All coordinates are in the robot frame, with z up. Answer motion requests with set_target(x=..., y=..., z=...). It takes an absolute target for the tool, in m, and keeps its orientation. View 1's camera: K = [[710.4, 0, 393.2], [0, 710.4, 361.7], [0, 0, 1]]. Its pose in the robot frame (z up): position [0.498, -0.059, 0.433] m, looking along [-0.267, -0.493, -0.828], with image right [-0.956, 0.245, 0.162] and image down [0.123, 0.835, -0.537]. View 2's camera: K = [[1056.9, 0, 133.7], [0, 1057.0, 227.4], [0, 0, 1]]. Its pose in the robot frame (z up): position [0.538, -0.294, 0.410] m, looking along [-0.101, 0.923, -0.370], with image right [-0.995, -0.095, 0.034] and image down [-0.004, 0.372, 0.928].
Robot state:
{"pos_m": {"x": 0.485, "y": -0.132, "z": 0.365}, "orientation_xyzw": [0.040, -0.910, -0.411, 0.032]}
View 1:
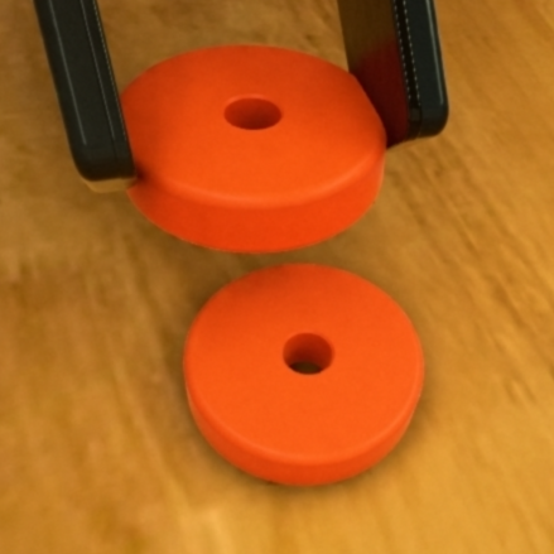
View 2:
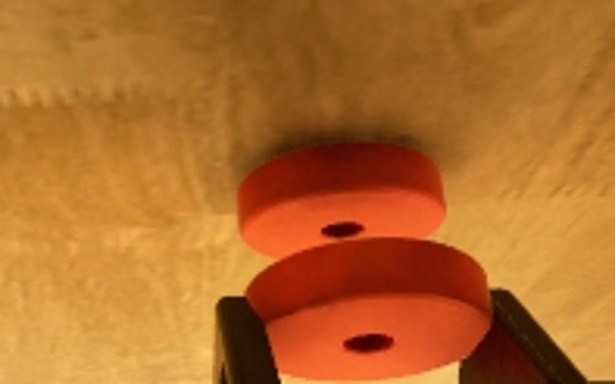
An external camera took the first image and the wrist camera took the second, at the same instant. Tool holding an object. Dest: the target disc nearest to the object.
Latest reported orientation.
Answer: [0.040, -0.910, -0.411, 0.032]
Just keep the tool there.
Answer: set_target(x=0.485, y=-0.132, z=0.365)
